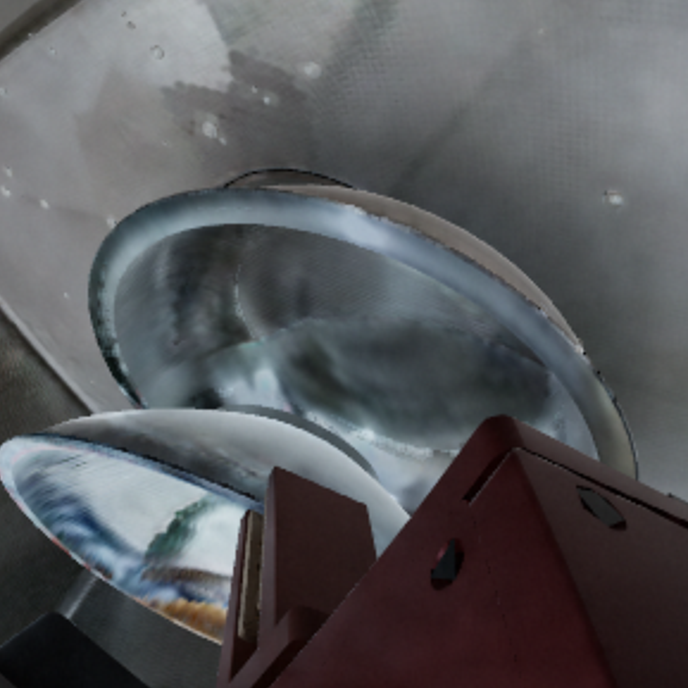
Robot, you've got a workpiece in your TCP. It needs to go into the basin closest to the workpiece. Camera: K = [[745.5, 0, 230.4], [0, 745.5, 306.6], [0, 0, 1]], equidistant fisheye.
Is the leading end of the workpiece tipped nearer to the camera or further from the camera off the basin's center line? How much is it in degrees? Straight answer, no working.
1 degree nearer

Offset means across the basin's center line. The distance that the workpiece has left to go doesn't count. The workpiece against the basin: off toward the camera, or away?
toward the camera

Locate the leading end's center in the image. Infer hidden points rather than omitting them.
(290, 462)

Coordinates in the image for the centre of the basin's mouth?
(335, 437)

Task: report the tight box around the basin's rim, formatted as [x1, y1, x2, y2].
[113, 223, 601, 576]

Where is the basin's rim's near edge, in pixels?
(427, 275)

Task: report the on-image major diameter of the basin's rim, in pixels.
530

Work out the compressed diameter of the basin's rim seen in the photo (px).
285

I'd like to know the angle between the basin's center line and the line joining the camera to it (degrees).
60

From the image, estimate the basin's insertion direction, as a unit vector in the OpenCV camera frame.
[0.48, -0.68, 0.56]

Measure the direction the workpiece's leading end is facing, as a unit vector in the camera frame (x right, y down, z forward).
[0.41, -0.72, 0.56]

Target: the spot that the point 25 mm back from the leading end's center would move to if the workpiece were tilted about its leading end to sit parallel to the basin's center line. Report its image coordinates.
(256, 520)

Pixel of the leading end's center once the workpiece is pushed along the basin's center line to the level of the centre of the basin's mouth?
(318, 412)
